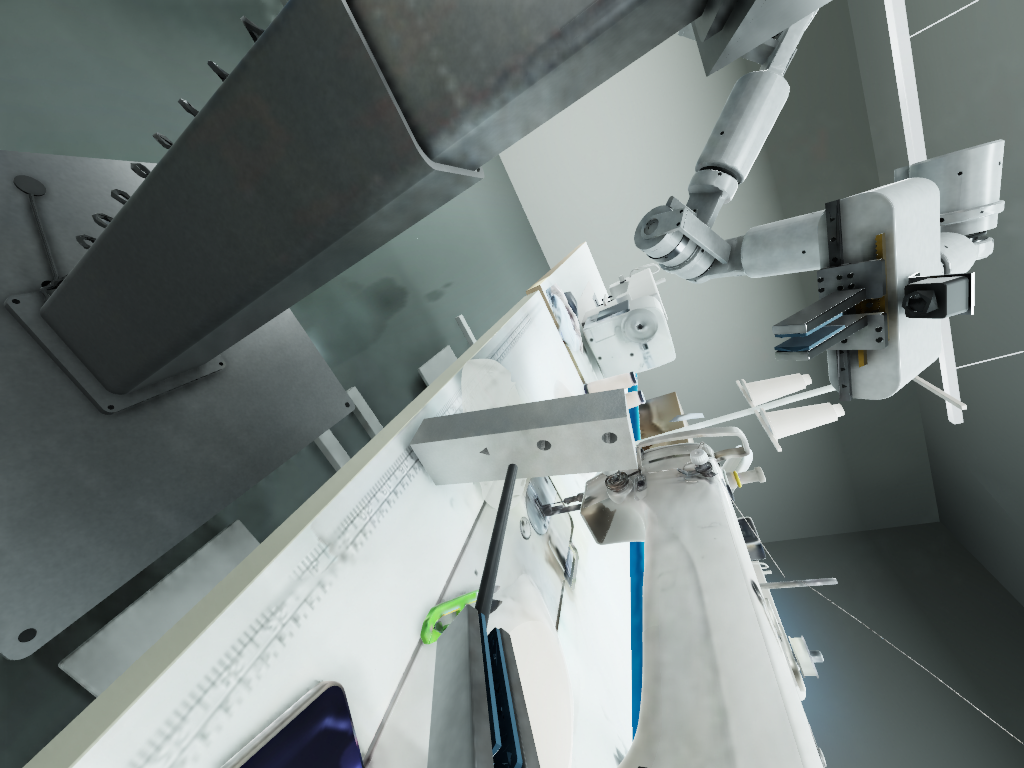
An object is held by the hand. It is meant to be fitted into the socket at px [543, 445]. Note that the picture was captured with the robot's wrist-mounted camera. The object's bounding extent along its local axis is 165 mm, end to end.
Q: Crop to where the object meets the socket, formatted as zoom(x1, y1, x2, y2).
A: zoom(470, 410, 570, 510)
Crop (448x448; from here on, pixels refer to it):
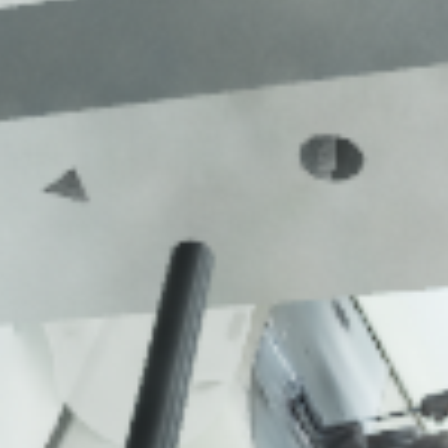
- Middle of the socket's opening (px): (331, 158)
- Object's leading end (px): (192, 258)
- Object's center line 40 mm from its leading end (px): (155, 430)
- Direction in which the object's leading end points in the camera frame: [0.13, -0.38, 0.92]
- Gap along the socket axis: 22.3 mm
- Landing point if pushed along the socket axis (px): (215, 159)
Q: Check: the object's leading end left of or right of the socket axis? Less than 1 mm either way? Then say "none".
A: Left
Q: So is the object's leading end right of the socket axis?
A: No
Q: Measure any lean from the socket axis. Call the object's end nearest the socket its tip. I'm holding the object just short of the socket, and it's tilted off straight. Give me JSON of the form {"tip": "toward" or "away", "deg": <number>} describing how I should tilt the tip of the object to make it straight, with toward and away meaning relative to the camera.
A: {"tip": "toward", "deg": 13.4}
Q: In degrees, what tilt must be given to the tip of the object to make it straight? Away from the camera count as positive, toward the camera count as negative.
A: -13.4°
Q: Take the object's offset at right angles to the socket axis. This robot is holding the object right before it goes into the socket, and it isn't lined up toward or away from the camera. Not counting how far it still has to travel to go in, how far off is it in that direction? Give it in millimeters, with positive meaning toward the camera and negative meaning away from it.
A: -5.7 mm
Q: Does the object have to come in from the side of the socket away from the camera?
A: Yes
